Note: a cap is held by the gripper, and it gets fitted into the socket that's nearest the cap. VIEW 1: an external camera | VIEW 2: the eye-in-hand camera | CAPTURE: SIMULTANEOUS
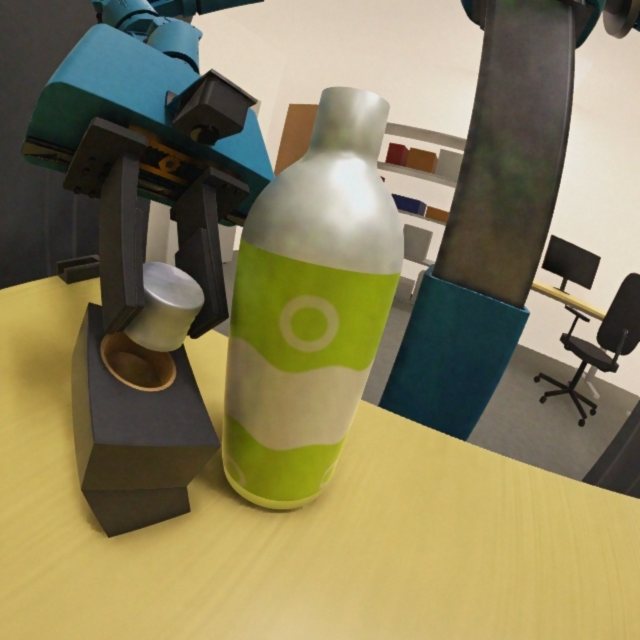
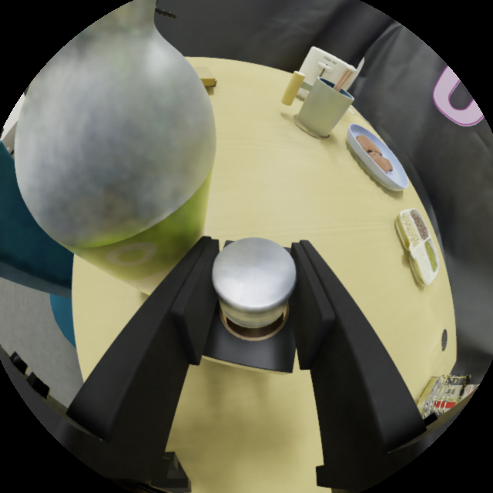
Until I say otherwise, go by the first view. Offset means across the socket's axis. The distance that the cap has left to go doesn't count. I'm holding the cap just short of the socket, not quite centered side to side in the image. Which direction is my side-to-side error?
Leftward.
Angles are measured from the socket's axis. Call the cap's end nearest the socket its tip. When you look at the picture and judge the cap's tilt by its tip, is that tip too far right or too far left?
The tip is too far right.
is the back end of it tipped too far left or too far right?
left
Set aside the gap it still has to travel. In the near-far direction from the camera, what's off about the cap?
It's too far from the camera.
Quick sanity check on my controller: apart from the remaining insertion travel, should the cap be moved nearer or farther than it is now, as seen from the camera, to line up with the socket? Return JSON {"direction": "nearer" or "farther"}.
{"direction": "nearer"}
